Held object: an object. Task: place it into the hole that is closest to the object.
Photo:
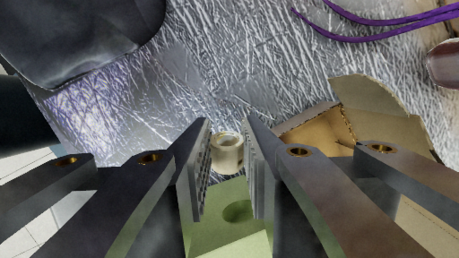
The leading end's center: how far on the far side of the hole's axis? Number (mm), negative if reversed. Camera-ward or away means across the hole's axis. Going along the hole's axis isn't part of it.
-4.9
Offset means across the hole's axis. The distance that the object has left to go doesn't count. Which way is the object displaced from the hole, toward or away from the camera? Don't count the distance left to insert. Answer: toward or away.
toward
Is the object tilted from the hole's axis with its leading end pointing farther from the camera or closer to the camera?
farther
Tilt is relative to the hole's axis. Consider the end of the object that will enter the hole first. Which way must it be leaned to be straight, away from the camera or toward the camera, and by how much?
Toward the camera, 22°
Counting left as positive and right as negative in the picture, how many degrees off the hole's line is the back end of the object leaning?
-11°
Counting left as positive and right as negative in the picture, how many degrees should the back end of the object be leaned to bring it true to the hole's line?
11°
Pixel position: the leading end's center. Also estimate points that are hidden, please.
(227, 163)
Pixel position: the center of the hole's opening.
(239, 210)
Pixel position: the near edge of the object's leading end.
(229, 175)
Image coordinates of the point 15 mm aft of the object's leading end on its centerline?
(226, 141)
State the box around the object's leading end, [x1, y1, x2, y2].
[210, 153, 244, 175]
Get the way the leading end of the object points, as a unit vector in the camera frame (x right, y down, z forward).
[0.02, 0.87, 0.49]
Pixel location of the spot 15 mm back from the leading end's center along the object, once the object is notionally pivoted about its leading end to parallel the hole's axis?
(220, 138)
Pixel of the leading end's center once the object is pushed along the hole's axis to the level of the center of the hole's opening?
(241, 214)
